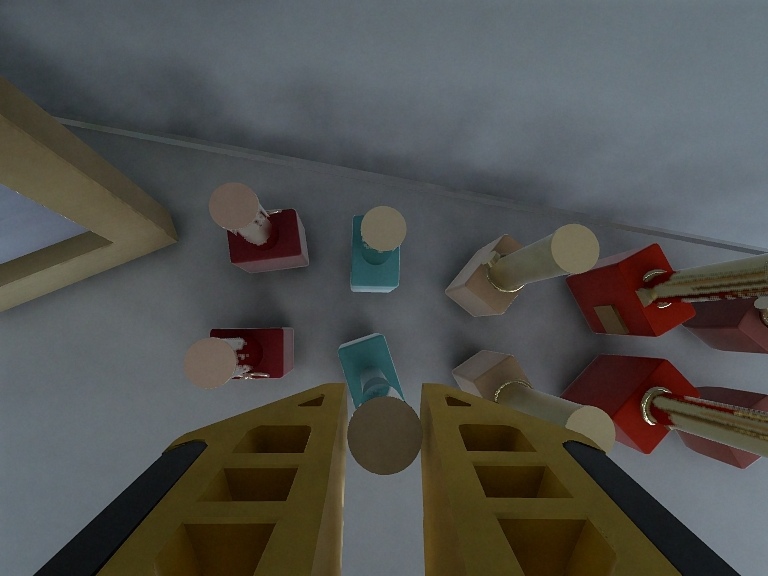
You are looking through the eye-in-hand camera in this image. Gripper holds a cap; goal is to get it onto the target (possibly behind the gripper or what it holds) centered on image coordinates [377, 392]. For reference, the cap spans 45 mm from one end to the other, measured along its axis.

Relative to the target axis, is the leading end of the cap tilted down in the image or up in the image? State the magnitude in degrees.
down, 4°
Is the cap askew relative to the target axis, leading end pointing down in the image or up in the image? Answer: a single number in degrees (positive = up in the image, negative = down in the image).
-4
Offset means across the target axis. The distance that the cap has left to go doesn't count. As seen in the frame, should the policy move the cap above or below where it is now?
Above
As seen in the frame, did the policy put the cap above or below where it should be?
Below
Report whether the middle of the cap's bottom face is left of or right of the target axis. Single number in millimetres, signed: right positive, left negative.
1.0
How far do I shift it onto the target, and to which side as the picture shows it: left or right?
1.0 mm to the left
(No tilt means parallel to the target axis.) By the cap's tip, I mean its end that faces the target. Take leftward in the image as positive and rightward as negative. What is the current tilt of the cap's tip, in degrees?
-3°
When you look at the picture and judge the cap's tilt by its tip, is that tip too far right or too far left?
The tip is too far right.
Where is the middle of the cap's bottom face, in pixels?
x=381, y=404
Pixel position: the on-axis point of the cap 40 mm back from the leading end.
x=384, y=430
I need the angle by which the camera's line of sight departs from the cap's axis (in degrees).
7°
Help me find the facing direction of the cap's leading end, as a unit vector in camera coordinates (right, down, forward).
[-0.02, 0.16, 0.99]
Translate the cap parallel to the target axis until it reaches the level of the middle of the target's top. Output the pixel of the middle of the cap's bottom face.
x=380, y=402
